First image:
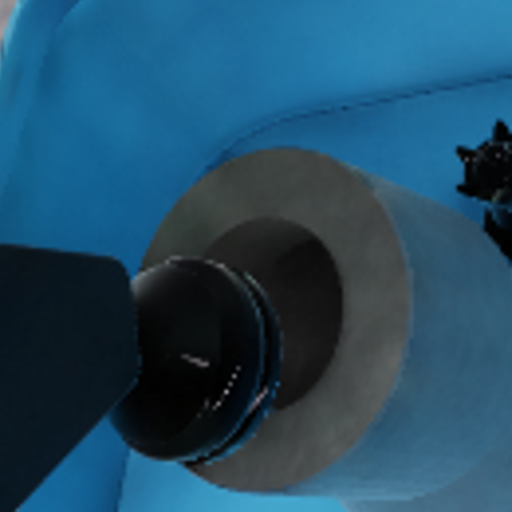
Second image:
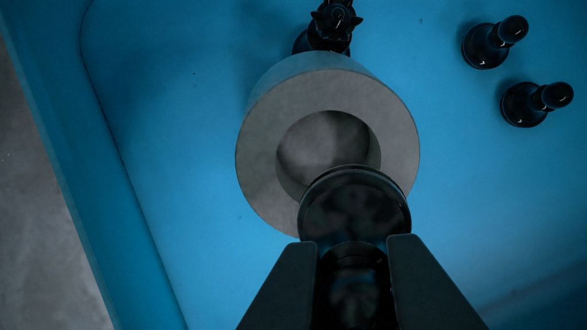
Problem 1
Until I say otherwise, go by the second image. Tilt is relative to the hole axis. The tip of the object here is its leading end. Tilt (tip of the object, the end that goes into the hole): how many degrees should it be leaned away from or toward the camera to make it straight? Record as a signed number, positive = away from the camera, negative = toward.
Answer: -3°

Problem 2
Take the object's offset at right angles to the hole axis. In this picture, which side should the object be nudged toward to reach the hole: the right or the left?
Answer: It should be nudged toward the left.

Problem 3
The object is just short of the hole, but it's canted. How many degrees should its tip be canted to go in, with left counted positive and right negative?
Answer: +7°

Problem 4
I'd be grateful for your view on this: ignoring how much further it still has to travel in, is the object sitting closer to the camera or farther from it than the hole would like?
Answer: farther

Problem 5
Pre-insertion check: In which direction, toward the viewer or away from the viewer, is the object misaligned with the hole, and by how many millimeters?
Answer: Away from the viewer, 6.7 mm

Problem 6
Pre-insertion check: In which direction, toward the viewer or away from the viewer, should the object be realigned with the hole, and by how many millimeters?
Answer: Toward the viewer, 6.7 mm
